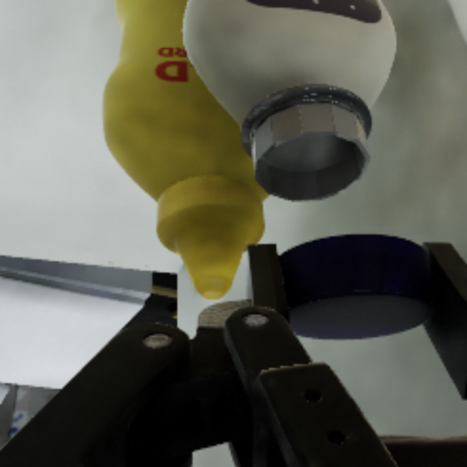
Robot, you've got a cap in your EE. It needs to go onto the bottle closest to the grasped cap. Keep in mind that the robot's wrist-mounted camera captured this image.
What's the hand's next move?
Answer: Tilt the cap's rear end 4.1° to the right and 6.8° toward the viewer, pivoting on its leading end. Shift the cap 5.4 mm to the left and 2.6 mm away from the viewer. Then slide it straight on.
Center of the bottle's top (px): [312, 169]
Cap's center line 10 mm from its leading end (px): [352, 303]
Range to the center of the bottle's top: 18.9 cm
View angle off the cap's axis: 69.1°
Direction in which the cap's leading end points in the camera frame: [-0.02, -0.86, 0.51]
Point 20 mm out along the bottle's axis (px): [321, 226]
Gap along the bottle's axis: 34.4 mm
